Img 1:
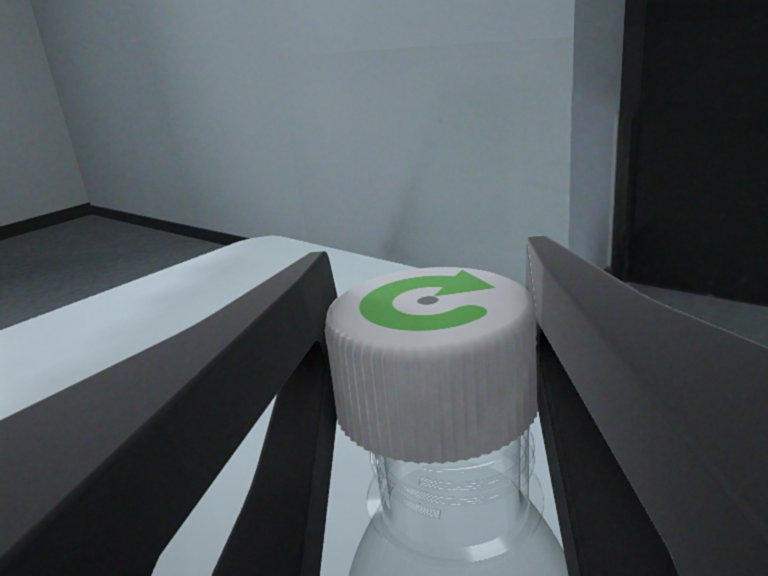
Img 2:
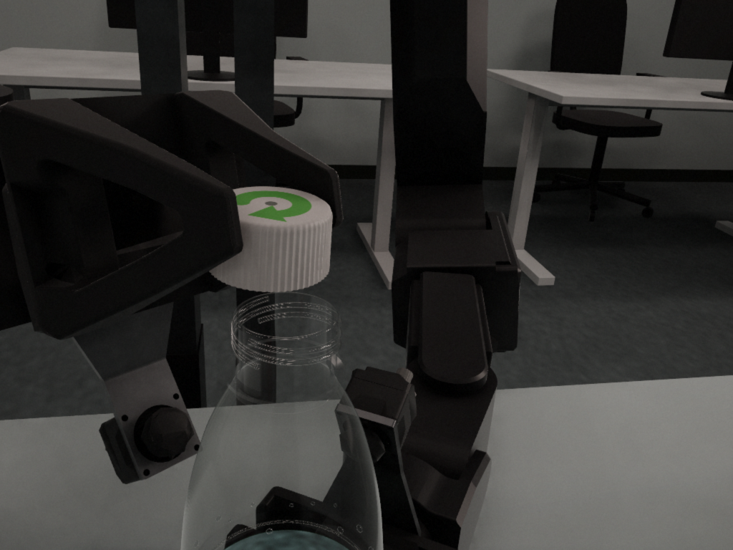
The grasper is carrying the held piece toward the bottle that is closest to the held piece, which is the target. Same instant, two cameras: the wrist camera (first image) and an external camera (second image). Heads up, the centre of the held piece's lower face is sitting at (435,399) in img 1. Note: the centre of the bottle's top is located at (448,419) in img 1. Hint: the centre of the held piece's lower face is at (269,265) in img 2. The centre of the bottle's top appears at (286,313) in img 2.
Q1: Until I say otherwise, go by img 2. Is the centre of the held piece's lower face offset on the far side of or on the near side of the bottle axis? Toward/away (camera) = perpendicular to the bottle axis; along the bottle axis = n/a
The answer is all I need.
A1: Far side

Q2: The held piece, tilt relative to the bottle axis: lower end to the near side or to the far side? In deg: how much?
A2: Far side, 1 degree

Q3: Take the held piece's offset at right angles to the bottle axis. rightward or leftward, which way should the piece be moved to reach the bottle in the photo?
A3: rightward

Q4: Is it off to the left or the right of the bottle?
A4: left

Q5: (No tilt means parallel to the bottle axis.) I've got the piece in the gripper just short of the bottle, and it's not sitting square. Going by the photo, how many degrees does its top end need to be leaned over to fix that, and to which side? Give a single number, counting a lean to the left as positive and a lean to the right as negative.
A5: 2°

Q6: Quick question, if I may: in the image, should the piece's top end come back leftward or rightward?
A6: It should come back 2° leftward.
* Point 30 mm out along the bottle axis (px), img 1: (438,261)
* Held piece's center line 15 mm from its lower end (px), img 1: (429,312)
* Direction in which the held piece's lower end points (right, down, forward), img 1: [0.10, 0.93, 0.36]
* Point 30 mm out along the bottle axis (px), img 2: (288,202)
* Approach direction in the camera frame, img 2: [-0.06, 0.91, 0.40]
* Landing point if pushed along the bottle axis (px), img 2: (269,300)
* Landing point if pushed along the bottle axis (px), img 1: (439,452)

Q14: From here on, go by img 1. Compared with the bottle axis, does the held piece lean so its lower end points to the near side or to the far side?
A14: Near side

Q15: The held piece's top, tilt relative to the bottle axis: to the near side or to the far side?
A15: Far side
